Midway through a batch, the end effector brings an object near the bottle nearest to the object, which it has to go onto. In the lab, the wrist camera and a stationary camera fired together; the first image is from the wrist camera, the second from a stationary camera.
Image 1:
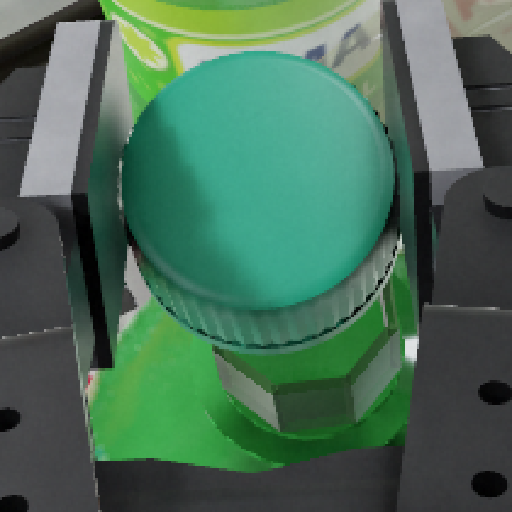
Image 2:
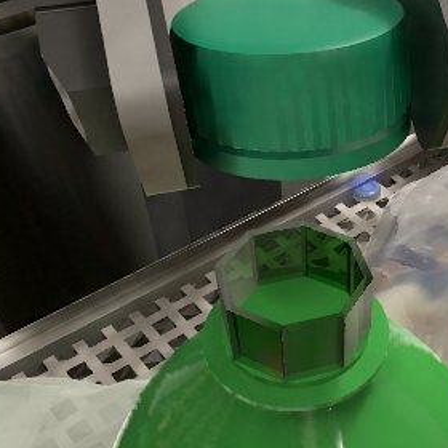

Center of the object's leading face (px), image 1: [265, 221]
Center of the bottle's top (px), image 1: [300, 303]
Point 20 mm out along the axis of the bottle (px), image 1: [287, 231]
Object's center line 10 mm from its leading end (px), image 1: [259, 192]
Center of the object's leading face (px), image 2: [299, 126]
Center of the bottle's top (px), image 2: [294, 272]
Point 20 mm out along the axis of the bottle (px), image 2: [288, 174]
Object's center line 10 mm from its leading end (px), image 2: [293, 57]
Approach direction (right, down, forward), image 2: [-0.05, 0.70, 0.71]
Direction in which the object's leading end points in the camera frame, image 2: [0.02, 0.80, 0.60]
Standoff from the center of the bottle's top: 26.6 mm
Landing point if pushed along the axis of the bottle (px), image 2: [305, 261]
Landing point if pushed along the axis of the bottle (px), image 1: [284, 318]
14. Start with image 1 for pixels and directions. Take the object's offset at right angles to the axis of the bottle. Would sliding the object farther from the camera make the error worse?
No
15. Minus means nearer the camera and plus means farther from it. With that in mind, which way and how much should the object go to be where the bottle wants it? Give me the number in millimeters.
+1.8 mm
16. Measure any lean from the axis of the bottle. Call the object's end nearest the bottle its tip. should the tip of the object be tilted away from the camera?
no
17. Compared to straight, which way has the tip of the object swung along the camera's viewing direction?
Away from the camera
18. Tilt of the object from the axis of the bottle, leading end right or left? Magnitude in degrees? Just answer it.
0 degrees
